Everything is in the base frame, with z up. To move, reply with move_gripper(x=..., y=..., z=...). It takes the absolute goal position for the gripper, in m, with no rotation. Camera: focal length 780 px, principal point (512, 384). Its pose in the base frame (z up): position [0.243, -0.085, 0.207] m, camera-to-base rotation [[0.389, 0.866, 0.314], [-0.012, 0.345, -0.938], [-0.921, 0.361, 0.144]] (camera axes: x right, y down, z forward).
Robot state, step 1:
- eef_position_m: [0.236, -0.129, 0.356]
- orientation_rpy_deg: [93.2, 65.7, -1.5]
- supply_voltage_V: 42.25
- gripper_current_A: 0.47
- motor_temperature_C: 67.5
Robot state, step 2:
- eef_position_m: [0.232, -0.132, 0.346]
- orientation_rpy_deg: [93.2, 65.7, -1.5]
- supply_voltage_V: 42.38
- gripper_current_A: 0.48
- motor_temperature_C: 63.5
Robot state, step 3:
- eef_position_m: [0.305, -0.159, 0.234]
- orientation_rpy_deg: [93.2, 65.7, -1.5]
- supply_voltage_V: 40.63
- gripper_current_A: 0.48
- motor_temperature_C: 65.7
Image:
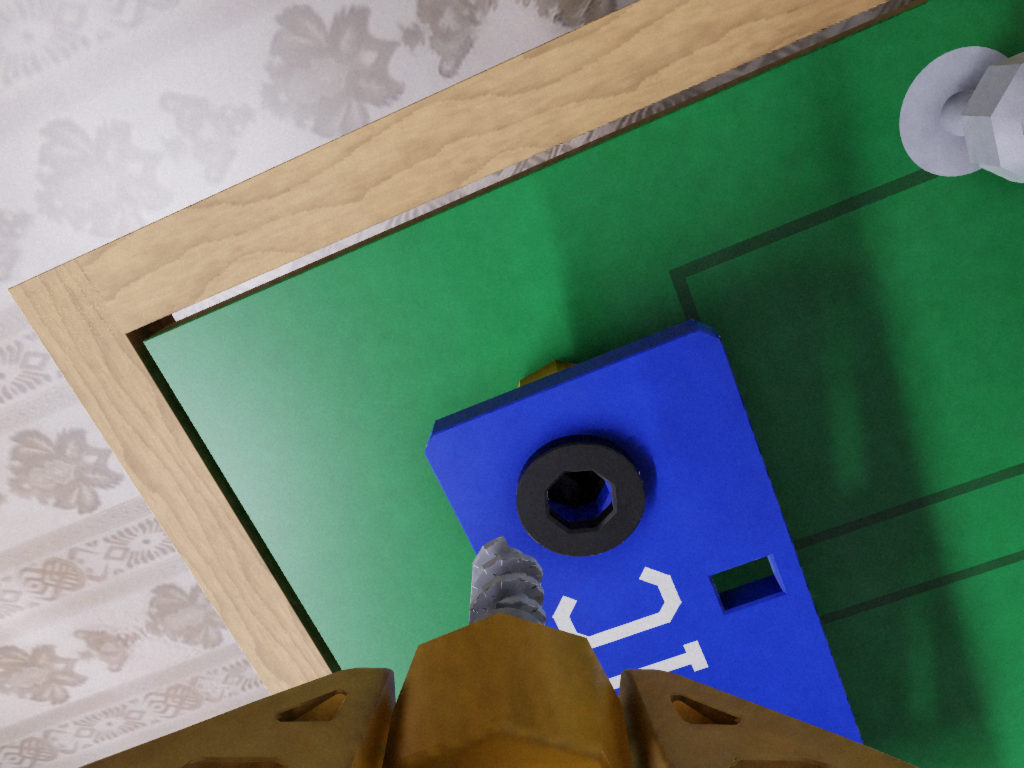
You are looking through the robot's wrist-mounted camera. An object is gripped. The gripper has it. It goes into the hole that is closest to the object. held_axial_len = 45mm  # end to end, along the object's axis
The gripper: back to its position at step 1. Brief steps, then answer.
Now at [0.305, -0.159, 0.234]
Move by [-0.069, 0.030, 0.122]
x: 0.305 - 0.069 = 0.236
y: -0.159 + 0.030 = -0.129
z: 0.234 + 0.122 = 0.356
So: move_gripper(x=0.236, y=-0.129, z=0.356)

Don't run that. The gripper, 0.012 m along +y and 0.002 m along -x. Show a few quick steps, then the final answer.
Now at [0.305, -0.159, 0.234]
Move by [-0.002, 0.012, 0.000]
x: 0.305 - 0.002 = 0.303
y: -0.159 + 0.012 = -0.147
z: 0.234 + 0.000 = 0.234
So: move_gripper(x=0.303, y=-0.147, z=0.234)

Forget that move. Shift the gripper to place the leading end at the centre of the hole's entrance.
move_gripper(x=0.315, y=-0.188, z=0.224)
